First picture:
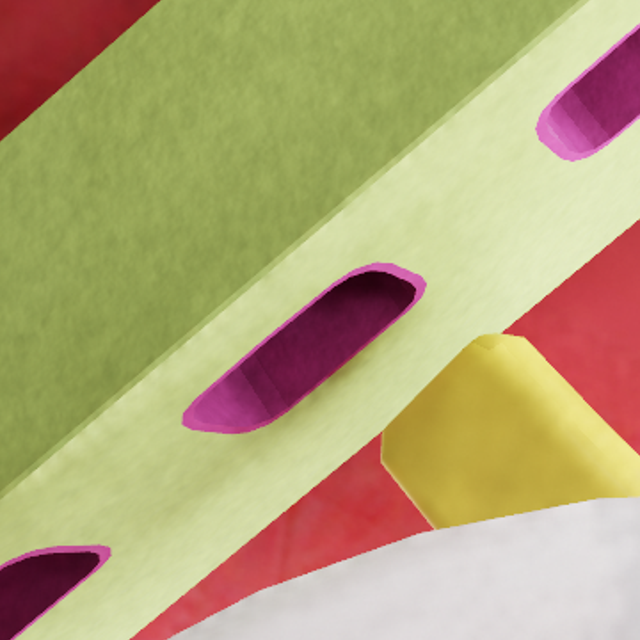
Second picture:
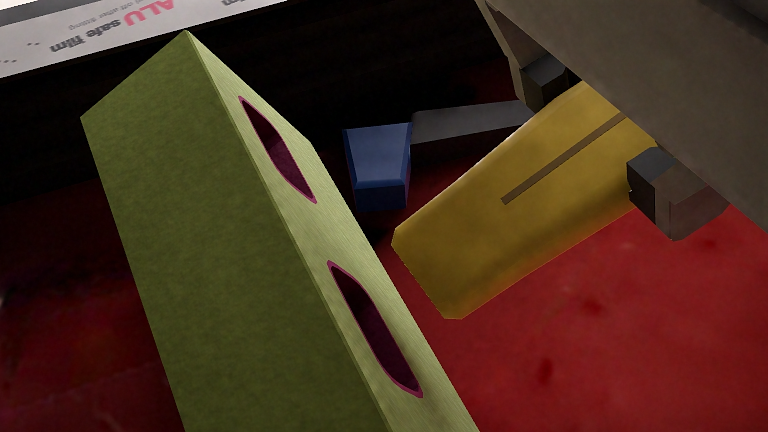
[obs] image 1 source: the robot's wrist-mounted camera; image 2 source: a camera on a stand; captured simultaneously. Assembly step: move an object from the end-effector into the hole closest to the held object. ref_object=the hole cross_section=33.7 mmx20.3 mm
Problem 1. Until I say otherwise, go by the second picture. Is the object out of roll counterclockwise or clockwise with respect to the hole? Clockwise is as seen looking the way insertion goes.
counterclockwise

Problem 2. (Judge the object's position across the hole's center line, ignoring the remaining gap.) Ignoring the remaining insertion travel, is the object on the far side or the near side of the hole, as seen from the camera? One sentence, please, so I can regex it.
It is on the far side.

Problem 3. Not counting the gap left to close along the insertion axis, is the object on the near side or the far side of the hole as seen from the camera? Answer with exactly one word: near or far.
far

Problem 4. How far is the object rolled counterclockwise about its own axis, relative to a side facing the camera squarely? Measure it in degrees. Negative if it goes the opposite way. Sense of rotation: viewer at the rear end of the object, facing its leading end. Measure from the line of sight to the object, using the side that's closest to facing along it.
-24

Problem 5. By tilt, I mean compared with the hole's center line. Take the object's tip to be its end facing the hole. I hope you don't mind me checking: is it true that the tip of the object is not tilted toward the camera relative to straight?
No

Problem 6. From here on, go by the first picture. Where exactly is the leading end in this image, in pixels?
(440, 383)

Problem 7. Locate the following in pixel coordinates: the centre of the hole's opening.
(308, 351)

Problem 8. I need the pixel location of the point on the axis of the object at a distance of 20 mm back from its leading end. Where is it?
(528, 483)

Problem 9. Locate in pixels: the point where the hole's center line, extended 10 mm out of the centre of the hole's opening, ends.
(344, 406)

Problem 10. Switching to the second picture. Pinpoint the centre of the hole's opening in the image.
(374, 327)

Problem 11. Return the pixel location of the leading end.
(416, 281)

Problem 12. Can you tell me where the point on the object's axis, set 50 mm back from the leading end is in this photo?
(580, 164)

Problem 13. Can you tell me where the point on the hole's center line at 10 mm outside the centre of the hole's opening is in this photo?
(408, 301)

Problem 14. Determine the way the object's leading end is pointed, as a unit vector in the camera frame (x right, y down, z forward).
[-0.81, 0.58, -0.02]

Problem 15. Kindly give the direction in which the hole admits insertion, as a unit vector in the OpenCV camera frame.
[-0.79, 0.60, 0.14]

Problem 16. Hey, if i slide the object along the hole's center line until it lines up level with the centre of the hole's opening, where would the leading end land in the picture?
(378, 309)

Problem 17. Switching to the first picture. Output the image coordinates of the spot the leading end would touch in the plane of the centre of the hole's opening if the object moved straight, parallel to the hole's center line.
(397, 321)

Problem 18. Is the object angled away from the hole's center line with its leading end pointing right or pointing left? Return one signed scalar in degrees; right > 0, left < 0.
-6

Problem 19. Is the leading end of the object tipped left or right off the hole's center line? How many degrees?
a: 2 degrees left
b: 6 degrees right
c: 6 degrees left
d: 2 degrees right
c
